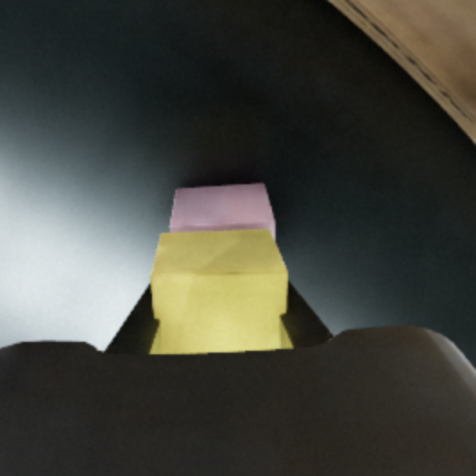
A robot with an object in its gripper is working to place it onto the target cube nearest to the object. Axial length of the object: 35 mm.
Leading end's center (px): x=217, y=279
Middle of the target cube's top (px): x=225, y=270
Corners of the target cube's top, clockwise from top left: x=168, y=226, x=276, y=219, x=275, y=308, x=179, y=314
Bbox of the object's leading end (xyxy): [160, 227, 270, 326]
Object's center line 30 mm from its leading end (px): x=219, y=323
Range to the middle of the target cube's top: 16.3 cm
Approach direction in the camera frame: [0.04, -0.41, 0.91]
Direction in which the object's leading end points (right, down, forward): [0.04, -0.27, 0.96]
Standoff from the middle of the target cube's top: 5.1 mm
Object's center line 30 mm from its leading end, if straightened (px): x=218, y=336
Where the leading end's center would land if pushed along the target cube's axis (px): x=216, y=271
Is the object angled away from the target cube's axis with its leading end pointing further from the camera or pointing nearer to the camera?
Further
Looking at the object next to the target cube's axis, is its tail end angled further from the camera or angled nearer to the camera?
Nearer
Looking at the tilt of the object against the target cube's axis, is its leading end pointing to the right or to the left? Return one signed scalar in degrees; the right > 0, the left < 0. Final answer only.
-0.8
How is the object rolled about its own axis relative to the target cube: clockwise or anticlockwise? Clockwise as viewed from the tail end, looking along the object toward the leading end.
Clockwise
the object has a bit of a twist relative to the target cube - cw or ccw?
cw
